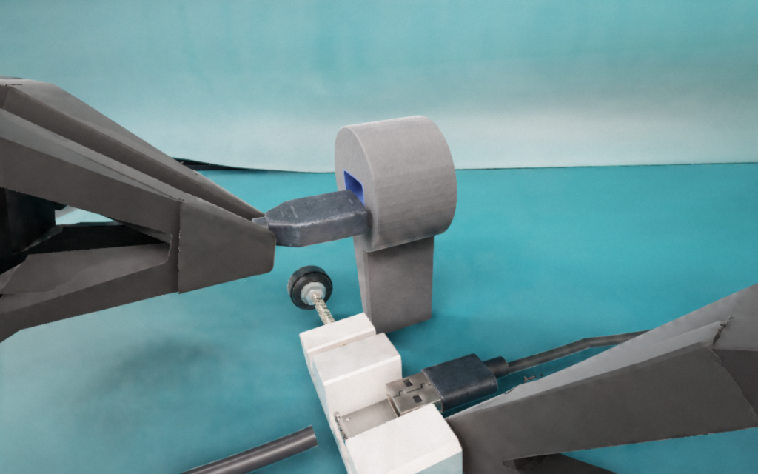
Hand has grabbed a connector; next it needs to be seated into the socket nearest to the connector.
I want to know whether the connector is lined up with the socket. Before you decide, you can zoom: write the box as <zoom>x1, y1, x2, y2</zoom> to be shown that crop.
<zoom>270, 120, 450, 300</zoom>
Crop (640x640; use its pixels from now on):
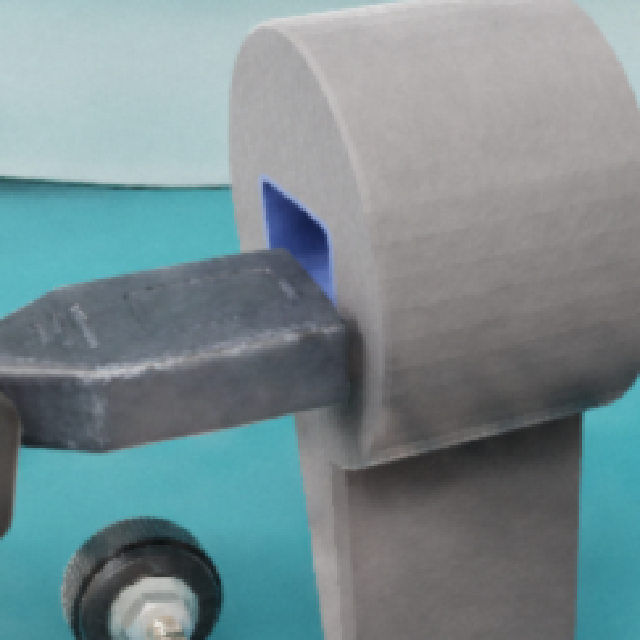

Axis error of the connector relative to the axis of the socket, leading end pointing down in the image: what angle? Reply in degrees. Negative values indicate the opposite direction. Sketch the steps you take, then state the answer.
Leading end at x=318, y=321
20 mm back along its center line: x=110, y=362
If it were straight, that would be at x=111, y=367
The difference has a component of 4.4 px up in the image
At about 11.15 px/mm, that's 4.4 / 11.15 = 0.4 mm
Its back end leans asin(0.4 / 20) = 1° that way, so its leading end points down in the image
Answer: 1

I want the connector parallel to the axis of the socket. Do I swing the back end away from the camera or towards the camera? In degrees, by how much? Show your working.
Leading end at x=318, y=321
20 mm back along its center line: x=110, y=362
If it were straight, that would be at x=111, y=367
The difference has a component of 0.4 px towards the camera
At about 1.71 px/mm, that's 0.4 / 1.71 = 0.2 mm
Its back end leans asin(0.2 / 20) = 1° that way, so its leading end points away from the camera
Answer: away, 1°

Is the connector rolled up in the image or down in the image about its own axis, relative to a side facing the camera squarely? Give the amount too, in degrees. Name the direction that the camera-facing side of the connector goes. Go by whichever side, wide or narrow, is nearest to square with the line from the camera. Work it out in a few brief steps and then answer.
Across its leading end, its midline runs from x=318, y=277 to x=319, y=364
Square to the camera, that would run from x=309, y=273 to x=328, y=370
So it's rolled about 31° down in the image
Answer: down, 31°

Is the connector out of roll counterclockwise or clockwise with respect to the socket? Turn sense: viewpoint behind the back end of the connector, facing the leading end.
clockwise

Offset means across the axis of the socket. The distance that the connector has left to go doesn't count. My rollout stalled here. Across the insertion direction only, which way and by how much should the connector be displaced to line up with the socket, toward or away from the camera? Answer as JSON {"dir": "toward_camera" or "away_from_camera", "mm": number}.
{"dir": "away_from_camera", "mm": 7.2}

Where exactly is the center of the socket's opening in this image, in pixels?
x=297, y=252

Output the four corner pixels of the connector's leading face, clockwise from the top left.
x=286, y=239, x=353, y=319, x=353, y=408, x=289, y=323

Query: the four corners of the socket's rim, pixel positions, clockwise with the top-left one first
x=261, y=176, x=326, y=228, x=336, y=335, x=271, y=273

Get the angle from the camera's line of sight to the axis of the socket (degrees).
73°

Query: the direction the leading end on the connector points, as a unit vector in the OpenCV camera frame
[0.92, -0.21, 0.33]

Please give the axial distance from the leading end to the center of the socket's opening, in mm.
1.5 mm

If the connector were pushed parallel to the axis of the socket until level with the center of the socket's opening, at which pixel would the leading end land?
x=333, y=318
